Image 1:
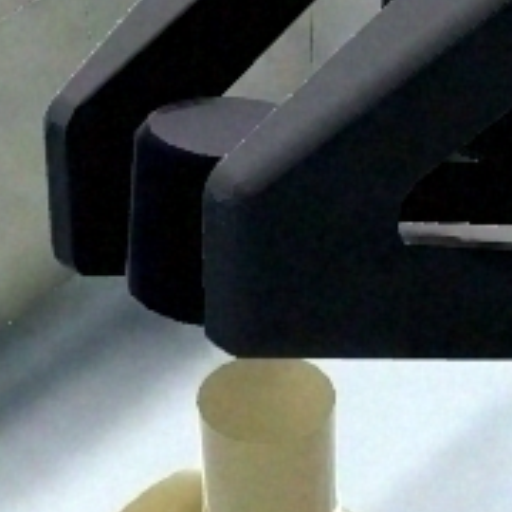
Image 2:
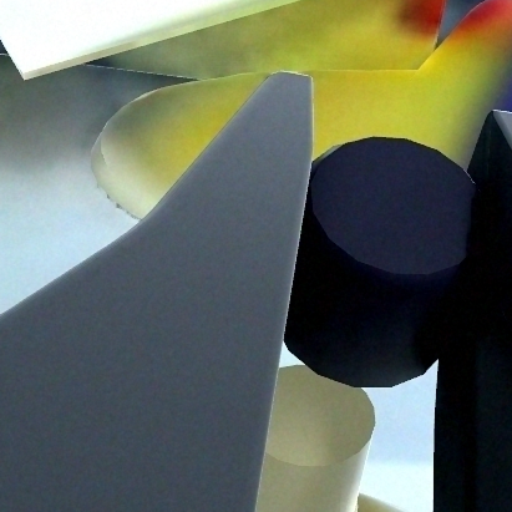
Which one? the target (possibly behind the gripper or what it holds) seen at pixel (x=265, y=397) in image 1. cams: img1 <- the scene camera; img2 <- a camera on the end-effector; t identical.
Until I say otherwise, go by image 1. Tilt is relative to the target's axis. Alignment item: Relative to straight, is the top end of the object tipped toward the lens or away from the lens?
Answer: The top end is tipped 11° away from the lens.
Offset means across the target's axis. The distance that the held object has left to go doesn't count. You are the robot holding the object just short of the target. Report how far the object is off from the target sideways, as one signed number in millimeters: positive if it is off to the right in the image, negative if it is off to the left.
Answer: -3.1 mm
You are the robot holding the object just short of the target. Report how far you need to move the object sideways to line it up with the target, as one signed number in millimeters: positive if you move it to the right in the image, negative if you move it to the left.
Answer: +3.1 mm
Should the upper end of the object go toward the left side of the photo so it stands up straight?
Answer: Yes
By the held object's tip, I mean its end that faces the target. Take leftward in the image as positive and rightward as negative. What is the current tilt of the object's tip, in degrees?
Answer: 8°
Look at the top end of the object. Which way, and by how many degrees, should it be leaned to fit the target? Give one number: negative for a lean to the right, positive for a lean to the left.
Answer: +8°
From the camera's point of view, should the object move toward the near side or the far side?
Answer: Toward the near side.
